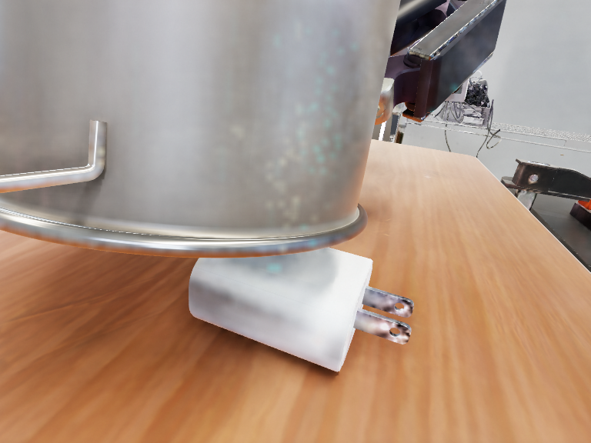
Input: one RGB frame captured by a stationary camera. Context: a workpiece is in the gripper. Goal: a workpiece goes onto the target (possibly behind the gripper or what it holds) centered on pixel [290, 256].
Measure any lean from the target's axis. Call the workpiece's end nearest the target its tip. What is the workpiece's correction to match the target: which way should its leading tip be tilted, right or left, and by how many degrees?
Right, 3 degrees
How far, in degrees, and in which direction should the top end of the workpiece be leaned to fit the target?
3° to the left
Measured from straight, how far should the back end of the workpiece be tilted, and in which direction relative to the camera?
8°, toward the camera
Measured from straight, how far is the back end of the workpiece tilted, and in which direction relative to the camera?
8°, away from the camera
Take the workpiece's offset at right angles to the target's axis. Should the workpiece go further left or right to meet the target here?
right
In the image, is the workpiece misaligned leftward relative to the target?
Yes
